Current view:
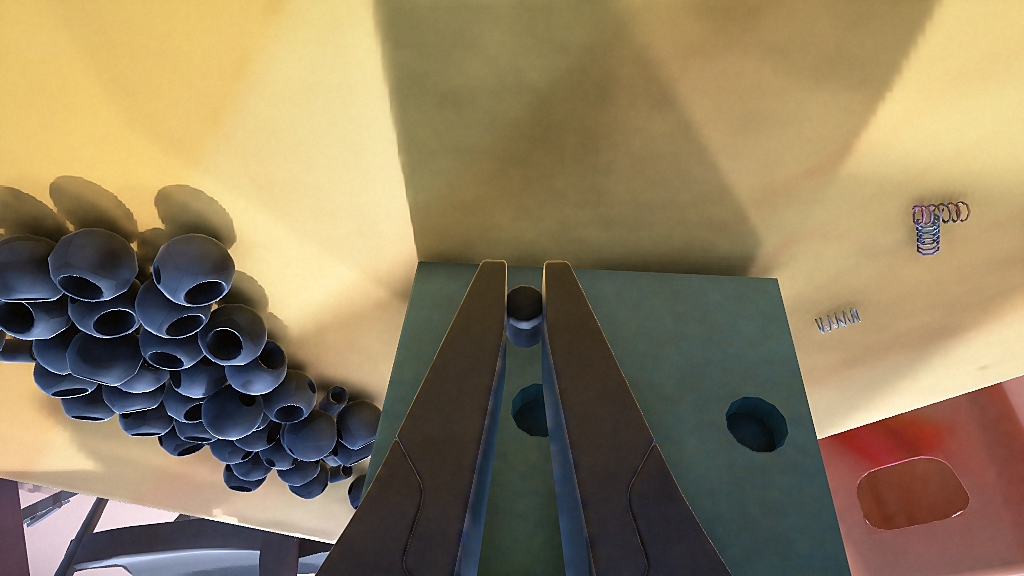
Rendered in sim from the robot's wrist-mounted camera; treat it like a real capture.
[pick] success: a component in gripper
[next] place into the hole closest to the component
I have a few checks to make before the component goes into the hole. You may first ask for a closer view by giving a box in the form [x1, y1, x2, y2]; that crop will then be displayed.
[390, 260, 620, 490]
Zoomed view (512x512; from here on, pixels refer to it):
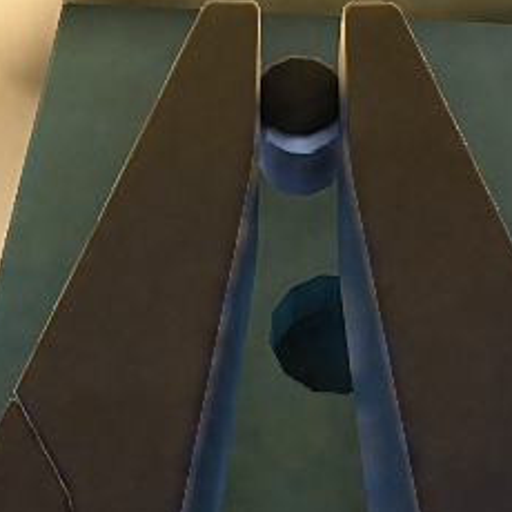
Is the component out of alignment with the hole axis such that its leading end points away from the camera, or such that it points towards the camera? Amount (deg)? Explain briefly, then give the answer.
If it were straight, the component would be seen about 34° from end-on
It's seen about 22° from end-on
Its back end leans 34 - 22 = 12° towards the camera, so its leading end points away from the camera
So: away, 12°
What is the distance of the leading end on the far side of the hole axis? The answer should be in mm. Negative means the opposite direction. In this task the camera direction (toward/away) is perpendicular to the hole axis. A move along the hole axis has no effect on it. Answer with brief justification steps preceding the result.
Leading end at (301, 156), hole at (334, 332)
Gap along the axis ≈ 23.3 mm
Pushed straight in, it lands at (303, 283)
Its miss has a component of 48.6 px away from the camera
Scale that way ≈ 9.03 px/mm
Offset = 48.6 / 9.03 = 5.4 mm
So: 5.4
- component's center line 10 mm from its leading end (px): (299, 110)
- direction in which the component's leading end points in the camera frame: [0.04, 0.44, 0.90]
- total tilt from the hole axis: 12°
